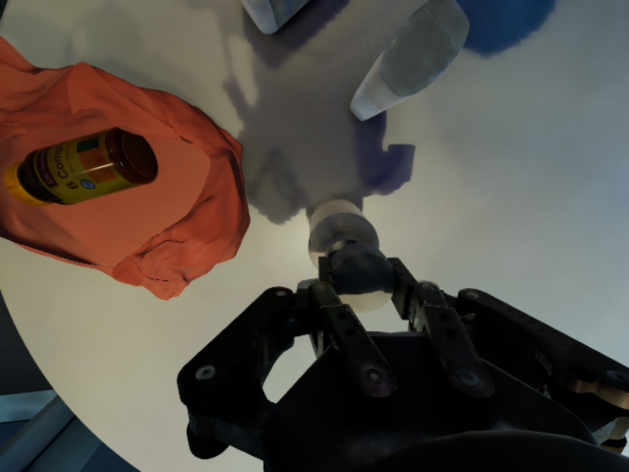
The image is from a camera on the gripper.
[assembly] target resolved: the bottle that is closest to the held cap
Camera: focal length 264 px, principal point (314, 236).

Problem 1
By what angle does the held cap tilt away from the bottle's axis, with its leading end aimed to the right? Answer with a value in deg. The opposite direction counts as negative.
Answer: 0
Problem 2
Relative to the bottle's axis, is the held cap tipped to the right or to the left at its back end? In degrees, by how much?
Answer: 0 deg
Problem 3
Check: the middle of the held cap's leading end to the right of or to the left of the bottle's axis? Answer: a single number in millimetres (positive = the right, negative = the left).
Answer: 4.4
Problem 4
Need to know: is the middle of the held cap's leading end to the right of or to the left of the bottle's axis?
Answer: right
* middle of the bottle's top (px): (347, 260)
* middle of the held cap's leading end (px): (357, 269)
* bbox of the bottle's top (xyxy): [325, 239, 369, 280]
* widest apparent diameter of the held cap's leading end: 60 px
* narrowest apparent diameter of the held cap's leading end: 53 px
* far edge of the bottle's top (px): (354, 279)
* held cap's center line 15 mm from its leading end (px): (361, 281)
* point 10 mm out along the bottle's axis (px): (349, 266)
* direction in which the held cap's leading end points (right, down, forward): [0.00, -0.33, 0.95]
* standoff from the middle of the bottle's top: 16.2 mm
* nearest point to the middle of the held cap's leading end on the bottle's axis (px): (350, 270)
